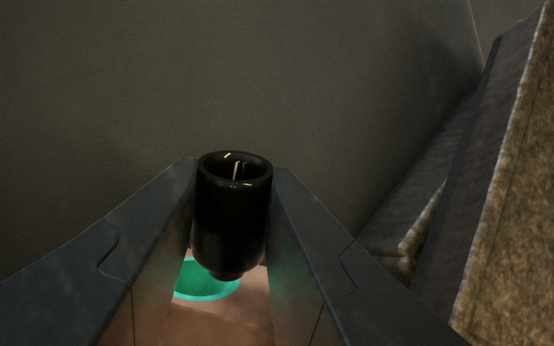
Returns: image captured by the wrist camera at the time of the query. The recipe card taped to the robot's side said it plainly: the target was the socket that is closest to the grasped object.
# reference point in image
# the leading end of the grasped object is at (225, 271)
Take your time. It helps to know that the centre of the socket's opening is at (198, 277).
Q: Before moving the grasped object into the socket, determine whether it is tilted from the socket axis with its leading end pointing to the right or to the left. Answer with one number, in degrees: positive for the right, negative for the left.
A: 1
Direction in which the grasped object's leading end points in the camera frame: [-0.12, 0.90, 0.42]

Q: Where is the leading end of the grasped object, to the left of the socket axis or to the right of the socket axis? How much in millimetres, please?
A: 7 mm right

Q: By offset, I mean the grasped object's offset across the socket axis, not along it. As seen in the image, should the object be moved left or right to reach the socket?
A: Left

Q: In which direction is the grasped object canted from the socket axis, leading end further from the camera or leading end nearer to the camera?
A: Further
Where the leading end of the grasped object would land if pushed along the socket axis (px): (223, 294)
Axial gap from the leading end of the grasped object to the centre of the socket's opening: 7 mm
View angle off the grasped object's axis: 54°

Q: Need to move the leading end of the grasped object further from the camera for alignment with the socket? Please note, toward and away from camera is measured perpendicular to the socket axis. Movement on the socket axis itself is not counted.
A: Yes

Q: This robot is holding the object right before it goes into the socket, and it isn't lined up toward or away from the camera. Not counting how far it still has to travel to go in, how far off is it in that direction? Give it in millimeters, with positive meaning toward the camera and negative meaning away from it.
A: +7 mm
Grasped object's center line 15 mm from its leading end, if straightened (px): (231, 216)
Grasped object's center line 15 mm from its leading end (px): (230, 219)
